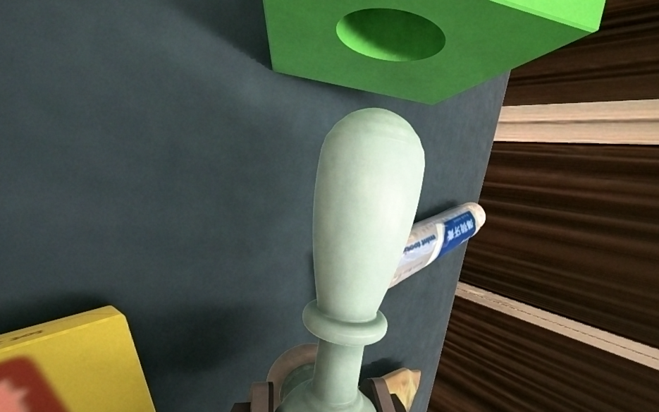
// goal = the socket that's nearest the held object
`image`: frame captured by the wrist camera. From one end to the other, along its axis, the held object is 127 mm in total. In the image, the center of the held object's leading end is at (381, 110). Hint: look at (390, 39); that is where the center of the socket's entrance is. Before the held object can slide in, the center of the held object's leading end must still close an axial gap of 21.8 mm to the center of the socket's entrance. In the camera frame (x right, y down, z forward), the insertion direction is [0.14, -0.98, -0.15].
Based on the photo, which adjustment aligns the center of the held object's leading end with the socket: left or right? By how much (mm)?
left, 0.4 mm
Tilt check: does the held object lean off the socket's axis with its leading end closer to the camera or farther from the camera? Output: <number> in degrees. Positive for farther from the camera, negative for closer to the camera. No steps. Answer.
3
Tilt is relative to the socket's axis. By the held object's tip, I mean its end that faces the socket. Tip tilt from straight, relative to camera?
3° away from the camera.
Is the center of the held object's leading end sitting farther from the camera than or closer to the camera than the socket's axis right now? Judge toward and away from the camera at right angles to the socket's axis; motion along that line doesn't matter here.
closer
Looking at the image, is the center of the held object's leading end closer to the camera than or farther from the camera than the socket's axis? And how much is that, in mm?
closer, 4.8 mm
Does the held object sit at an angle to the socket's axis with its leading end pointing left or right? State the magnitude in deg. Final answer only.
right, 1°
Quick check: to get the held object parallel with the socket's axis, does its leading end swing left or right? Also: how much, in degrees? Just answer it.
left, 1°
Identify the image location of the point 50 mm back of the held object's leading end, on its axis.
(353, 271)
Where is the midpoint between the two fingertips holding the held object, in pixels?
(317, 407)
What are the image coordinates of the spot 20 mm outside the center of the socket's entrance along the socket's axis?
(380, 107)
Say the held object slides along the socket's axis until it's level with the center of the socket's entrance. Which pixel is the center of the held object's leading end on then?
(392, 31)
